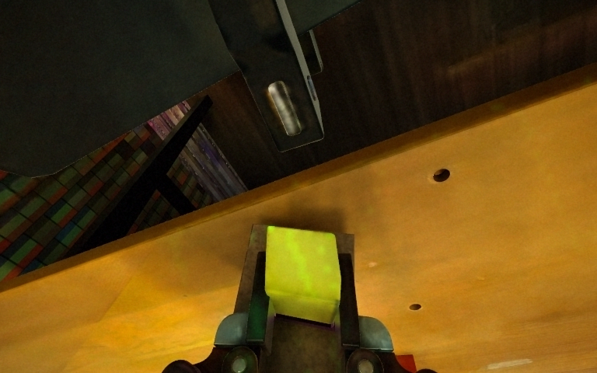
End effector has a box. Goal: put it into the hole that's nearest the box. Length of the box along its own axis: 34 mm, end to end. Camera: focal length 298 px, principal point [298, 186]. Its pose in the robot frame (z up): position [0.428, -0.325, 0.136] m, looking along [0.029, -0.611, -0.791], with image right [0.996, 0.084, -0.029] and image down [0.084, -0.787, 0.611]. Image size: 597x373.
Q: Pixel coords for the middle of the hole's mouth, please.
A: [302, 291]
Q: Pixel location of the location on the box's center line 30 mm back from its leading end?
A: [300, 265]
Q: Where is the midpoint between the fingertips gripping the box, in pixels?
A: [304, 260]
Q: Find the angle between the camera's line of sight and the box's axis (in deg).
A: 17.2°
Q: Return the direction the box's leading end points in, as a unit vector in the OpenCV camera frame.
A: [0.02, 0.59, 0.81]
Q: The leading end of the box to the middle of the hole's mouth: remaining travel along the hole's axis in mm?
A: Hard to tell from nearly end-on: probably 4 to 21 mm. A look from the side would settle it.
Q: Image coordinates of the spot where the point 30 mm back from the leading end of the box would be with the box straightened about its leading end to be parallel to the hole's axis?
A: [301, 270]
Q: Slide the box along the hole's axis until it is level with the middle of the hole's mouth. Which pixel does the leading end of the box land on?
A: [301, 291]
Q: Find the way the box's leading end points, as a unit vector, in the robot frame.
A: [0.09, -0.96, -0.28]
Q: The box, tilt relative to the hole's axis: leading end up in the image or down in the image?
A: down
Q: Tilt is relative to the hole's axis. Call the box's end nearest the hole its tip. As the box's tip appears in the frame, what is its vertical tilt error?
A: Tip tilted down
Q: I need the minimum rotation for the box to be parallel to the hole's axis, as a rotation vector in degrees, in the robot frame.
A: [4, 1, -1]
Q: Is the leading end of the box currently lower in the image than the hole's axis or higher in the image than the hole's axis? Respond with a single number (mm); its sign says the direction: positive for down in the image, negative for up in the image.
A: 0.3
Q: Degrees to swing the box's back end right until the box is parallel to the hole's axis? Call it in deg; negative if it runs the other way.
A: 0.8
